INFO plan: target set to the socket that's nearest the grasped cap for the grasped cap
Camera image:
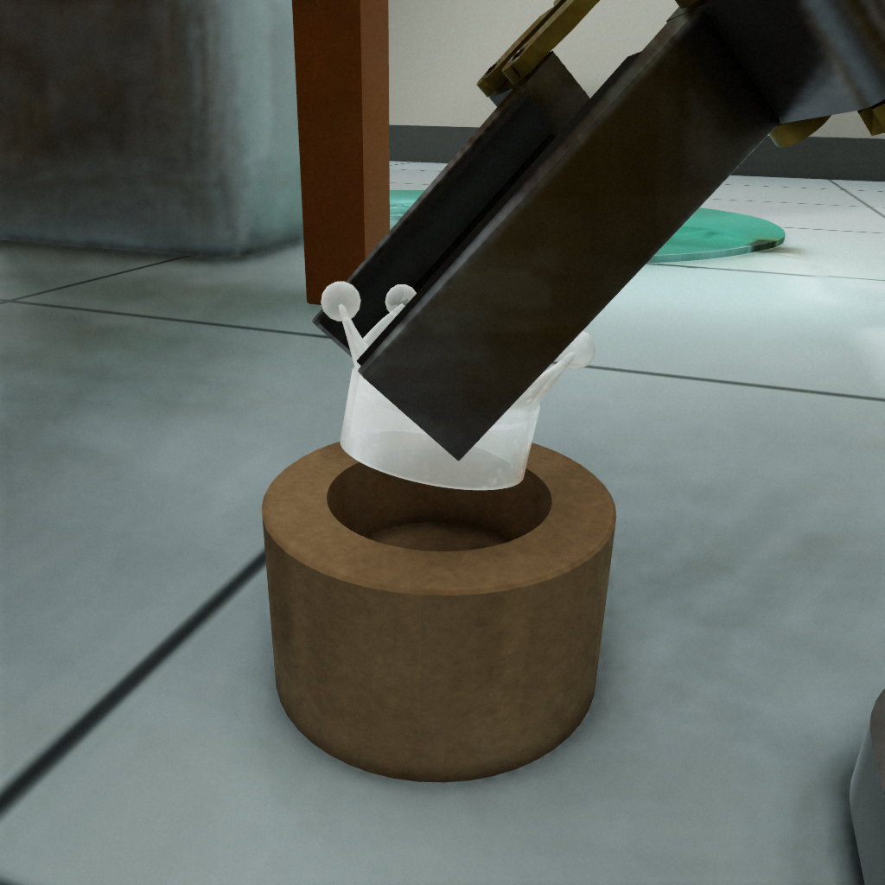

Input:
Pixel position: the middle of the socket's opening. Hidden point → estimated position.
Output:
[439, 492]

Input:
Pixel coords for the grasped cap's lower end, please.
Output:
[432, 457]

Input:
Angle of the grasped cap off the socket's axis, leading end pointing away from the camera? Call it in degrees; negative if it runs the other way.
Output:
-8

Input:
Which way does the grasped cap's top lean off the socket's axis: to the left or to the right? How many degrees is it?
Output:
Right, 10°

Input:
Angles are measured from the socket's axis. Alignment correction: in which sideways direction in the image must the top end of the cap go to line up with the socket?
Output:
Left

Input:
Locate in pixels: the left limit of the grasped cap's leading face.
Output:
[340, 440]

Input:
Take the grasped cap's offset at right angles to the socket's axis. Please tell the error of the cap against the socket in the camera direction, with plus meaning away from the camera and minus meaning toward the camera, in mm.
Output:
+6 mm

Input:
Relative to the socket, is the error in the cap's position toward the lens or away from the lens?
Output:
Away from the lens

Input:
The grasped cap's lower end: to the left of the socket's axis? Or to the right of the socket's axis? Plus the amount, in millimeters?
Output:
Left, 2 mm
